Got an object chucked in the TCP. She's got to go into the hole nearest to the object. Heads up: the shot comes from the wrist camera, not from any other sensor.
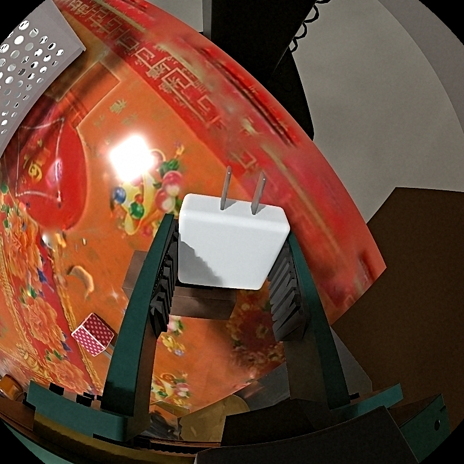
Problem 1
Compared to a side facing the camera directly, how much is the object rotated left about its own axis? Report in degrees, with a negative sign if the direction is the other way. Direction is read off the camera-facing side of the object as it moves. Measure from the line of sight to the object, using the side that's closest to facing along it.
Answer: -11
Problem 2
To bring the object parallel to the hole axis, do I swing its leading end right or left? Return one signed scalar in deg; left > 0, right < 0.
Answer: -2
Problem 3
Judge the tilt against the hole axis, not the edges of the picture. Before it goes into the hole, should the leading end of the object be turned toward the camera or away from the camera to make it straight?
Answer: away
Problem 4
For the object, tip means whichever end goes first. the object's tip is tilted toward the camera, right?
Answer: yes
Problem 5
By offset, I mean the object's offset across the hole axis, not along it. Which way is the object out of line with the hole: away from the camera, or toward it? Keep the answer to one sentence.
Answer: It is out of line toward the camera.
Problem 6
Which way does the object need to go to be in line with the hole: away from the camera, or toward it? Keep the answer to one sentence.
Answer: It needs to go away from the camera.
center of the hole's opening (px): [178, 273]
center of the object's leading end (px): [220, 276]
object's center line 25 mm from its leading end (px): [228, 244]
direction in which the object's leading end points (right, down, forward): [-0.19, 0.75, 0.64]
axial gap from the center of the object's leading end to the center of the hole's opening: 8.2 mm
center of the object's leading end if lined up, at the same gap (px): [177, 265]
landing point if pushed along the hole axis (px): [218, 284]
